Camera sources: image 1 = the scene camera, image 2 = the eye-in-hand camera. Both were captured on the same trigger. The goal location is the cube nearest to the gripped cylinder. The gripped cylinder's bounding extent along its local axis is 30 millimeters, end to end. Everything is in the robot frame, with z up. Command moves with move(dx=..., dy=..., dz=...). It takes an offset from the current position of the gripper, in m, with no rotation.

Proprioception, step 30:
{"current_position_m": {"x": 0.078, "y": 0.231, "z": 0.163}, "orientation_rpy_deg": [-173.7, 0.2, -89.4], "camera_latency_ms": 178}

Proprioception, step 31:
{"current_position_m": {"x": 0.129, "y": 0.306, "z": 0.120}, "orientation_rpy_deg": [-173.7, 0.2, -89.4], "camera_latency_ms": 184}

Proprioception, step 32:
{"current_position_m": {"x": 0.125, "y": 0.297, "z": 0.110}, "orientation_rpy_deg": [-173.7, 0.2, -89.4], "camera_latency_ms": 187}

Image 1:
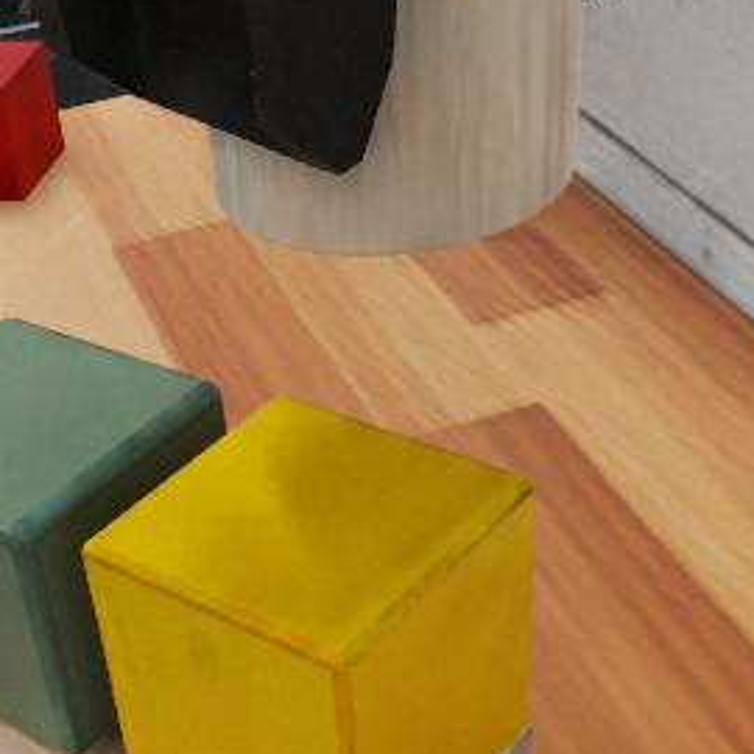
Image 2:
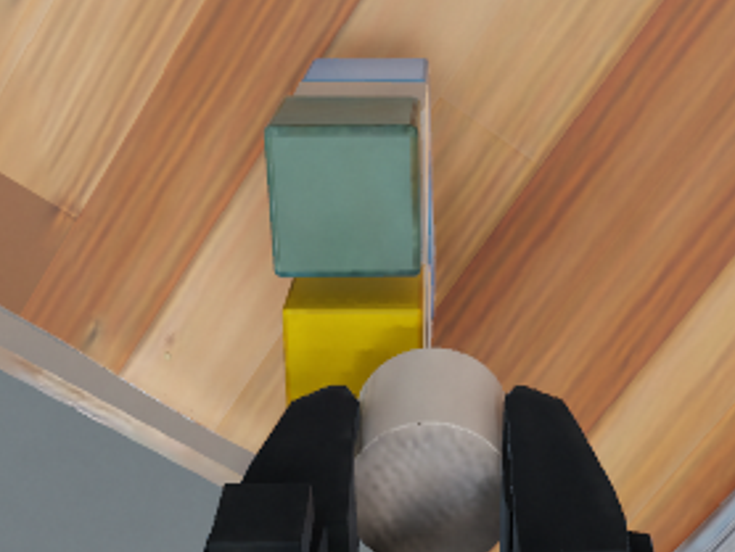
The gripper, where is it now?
{"x": 0.125, "y": 0.297, "z": 0.110}
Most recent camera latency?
187 ms
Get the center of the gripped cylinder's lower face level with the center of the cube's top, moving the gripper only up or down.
move(dx=0.000, dy=0.000, dz=-0.022)
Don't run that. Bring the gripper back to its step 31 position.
move(dx=0.004, dy=0.009, dz=0.010)
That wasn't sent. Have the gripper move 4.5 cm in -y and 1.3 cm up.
move(dx=0.000, dy=-0.045, dz=0.013)
